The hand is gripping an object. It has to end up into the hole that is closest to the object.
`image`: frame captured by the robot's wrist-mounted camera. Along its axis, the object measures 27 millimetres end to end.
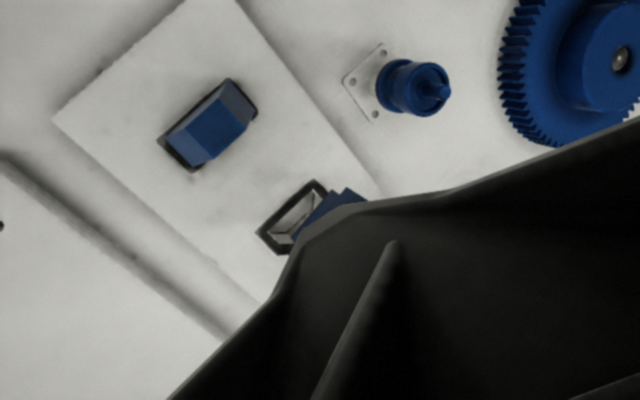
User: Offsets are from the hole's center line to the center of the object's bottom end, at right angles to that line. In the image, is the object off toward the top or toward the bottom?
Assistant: Top
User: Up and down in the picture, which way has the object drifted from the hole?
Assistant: Up
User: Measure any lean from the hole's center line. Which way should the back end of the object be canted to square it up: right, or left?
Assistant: It should be canted right.
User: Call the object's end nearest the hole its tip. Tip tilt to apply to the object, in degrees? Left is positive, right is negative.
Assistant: +5°
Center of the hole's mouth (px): (300, 220)
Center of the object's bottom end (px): (321, 222)
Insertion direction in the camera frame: [-0.36, -0.30, 0.88]
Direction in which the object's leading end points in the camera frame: [-0.27, -0.23, 0.93]
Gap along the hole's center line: 13.3 mm
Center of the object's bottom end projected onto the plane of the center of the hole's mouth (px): (305, 206)
